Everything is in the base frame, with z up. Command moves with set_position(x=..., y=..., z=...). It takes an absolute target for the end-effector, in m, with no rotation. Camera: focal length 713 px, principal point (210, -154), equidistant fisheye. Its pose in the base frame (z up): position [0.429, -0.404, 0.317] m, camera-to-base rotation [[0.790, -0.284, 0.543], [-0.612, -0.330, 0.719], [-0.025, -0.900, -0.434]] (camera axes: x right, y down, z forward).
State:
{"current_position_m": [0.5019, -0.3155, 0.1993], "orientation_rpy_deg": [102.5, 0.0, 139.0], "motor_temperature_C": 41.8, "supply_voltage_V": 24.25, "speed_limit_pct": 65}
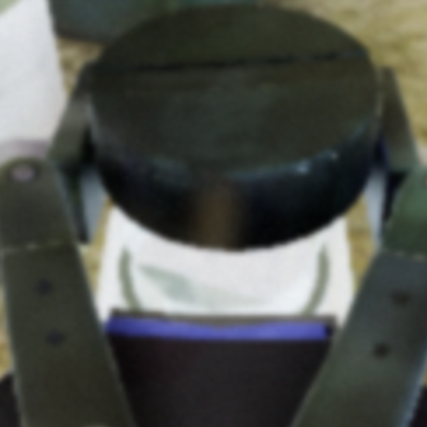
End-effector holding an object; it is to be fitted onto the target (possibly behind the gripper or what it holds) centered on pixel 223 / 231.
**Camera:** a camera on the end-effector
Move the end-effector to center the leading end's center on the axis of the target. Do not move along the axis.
set_position(x=0.5038, y=-0.3086, z=0.1993)
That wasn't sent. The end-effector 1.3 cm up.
set_position(x=0.5019, y=-0.3155, z=0.2123)
